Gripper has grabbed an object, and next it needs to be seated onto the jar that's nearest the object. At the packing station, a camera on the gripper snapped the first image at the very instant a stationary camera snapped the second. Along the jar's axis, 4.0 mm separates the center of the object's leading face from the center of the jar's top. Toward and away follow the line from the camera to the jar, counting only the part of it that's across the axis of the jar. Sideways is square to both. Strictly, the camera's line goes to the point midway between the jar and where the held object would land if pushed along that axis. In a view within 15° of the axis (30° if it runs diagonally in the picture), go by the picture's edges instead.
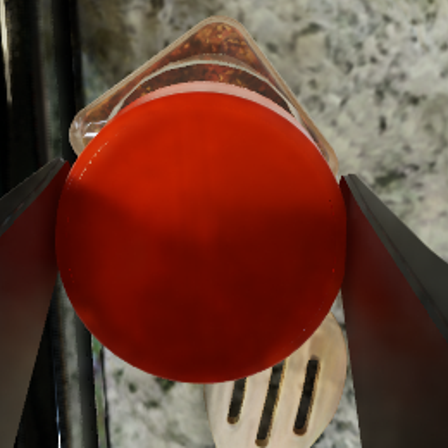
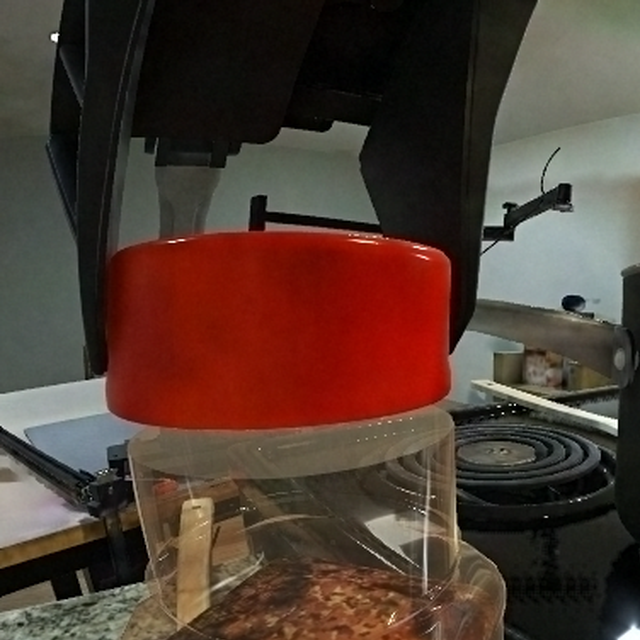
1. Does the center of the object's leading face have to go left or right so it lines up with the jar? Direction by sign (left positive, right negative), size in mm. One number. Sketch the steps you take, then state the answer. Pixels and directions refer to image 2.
Leading end at x=278, y=389, jar at x=289, y=422
Gap along the axis ≈ 4.0 mm
Pushed straight on, it lands at x=280, y=414
Its miss has a component of 8.7 px left
Scale that way ≈ 6.12 px/mm
Offset = 8.7 / 6.12 = 1.4 mm
=> -1.4
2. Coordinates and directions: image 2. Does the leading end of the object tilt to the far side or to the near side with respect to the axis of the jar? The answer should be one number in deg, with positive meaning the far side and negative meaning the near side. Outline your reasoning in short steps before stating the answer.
If it were straight, the object would be seen about 81° from end-on
It's seen about 81° from end-on
Its back end leans 81 - 81 = 0°
=> 0
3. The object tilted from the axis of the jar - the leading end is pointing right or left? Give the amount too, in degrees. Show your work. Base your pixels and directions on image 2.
Leading end at x=278, y=389
20 mm back along its center line: x=278, y=265
If it were straight, that would be at x=277, y=265
The difference has a component of 0.8 px right
At about 6.08 px/mm, that's 0.8 / 6.08 = 0.1 mm
Its back end leans asin(0.1 / 20) = 0° that way
=> 0°
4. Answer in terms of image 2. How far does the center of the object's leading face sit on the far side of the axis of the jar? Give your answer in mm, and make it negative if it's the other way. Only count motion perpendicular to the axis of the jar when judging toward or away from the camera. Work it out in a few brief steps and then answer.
Leading end at x=278, y=389, jar at x=289, y=422
Gap along the axis ≈ 4.0 mm
Pushed straight on, it lands at x=280, y=414
Its miss has a component of 8.7 px to the far side
Scale that way ≈ 1.33 px/mm
Offset = 8.7 / 1.33 = 6.5 mm
=> 6.5
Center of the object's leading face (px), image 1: x=203, y=212
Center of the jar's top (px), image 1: x=205, y=178
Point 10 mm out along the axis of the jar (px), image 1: x=204, y=188
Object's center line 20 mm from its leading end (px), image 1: x=201, y=238
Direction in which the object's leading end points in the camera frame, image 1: [0.03, -0.05, 1.00]
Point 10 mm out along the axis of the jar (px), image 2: x=286, y=356
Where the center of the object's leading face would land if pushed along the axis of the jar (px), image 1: x=203, y=208
